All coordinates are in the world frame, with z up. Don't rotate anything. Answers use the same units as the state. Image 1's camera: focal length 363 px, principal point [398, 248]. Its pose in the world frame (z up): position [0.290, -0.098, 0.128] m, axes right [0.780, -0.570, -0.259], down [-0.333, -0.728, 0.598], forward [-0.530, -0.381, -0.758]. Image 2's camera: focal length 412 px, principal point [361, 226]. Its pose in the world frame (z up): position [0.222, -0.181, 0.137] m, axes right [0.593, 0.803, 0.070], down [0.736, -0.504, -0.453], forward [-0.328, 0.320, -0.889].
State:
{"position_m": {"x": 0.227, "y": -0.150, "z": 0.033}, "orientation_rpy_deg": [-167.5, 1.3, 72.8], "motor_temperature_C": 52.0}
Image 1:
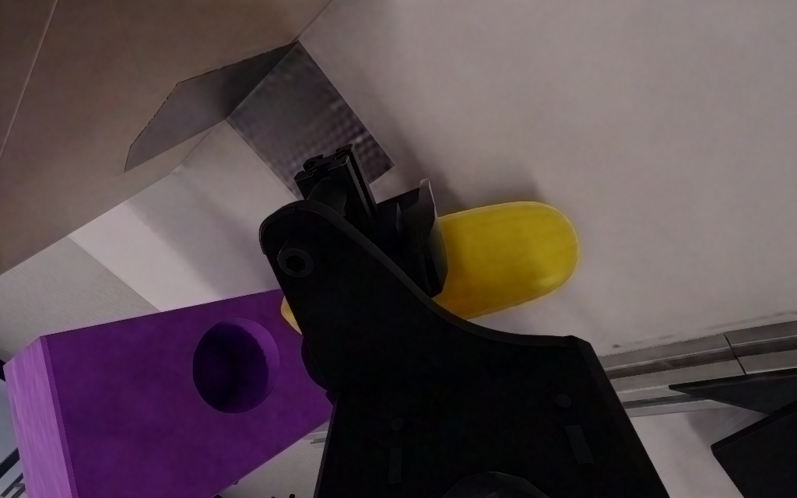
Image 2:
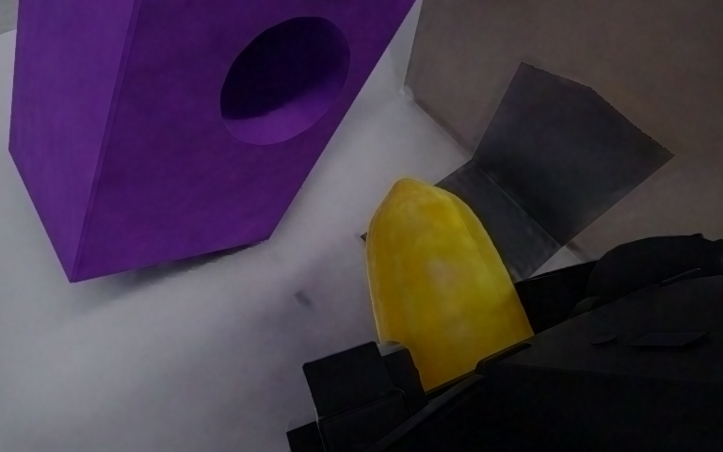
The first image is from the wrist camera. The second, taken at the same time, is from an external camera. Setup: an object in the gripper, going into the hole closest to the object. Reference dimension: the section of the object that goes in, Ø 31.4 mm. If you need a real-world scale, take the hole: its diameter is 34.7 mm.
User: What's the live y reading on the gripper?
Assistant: -0.150
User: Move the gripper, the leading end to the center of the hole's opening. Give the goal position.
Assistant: {"x": 0.196, "y": -0.160, "z": 0.040}
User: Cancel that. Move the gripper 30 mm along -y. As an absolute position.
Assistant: {"x": 0.227, "y": -0.180, "z": 0.033}
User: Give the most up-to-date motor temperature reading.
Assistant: 52.0 C
